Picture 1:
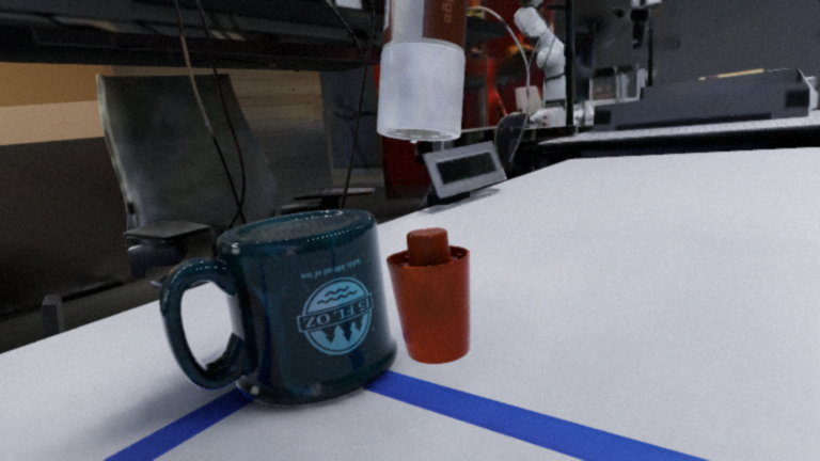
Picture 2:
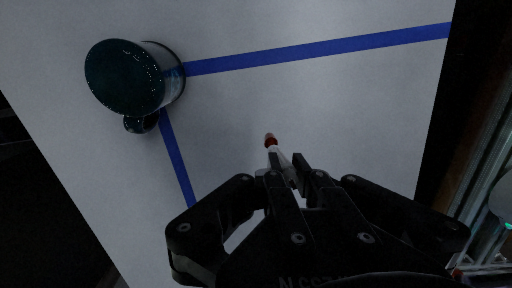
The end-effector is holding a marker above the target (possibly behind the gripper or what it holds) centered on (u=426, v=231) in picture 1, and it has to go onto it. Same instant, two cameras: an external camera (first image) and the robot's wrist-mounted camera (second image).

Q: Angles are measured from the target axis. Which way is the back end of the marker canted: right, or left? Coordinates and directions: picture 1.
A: It's canted right.
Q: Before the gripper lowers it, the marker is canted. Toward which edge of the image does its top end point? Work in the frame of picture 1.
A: Right
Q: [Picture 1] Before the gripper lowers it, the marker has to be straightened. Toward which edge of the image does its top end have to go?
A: Left
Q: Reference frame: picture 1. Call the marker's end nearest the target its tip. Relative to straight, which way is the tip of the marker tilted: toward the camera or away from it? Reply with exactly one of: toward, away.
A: toward
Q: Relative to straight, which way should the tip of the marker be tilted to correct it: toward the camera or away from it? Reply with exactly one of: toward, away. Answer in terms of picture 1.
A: away
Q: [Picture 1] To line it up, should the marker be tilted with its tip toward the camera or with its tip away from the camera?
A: Tilt it 10° with its tip away from the camera.
